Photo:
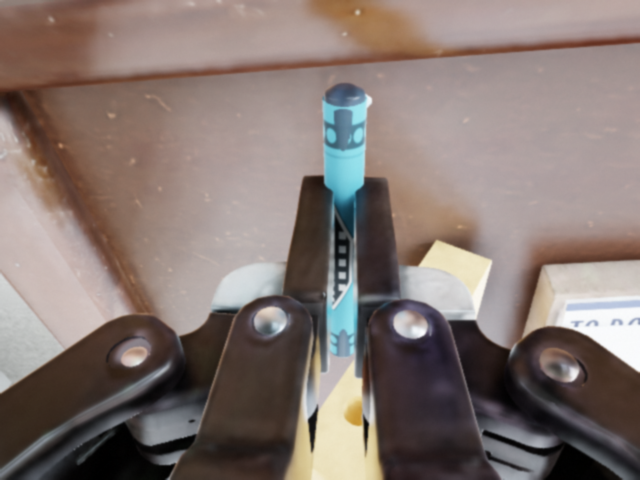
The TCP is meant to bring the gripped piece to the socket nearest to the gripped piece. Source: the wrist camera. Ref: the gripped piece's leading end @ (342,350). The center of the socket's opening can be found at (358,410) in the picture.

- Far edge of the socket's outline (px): (357,396)
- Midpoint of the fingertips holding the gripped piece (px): (343,211)
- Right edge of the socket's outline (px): (374,410)
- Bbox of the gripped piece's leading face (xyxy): [329, 339, 355, 361]
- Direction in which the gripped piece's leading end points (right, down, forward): [0.02, 0.78, 0.63]
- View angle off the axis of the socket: 27 degrees
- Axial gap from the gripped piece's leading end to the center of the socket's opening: 29 mm
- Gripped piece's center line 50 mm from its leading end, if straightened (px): (337,216)
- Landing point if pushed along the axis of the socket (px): (344,400)
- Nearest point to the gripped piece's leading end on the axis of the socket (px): (358,360)
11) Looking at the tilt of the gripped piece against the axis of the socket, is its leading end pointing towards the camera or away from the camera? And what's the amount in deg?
Towards, 4 degrees
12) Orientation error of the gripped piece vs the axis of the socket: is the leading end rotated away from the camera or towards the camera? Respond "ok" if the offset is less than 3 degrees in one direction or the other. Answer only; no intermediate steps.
Towards
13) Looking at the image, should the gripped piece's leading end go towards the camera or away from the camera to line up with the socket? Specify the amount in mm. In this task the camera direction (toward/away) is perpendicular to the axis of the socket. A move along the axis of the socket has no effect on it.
Towards, 3 mm
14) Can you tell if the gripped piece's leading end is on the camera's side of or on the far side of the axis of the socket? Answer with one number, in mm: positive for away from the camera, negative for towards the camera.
3
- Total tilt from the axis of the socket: 5 degrees
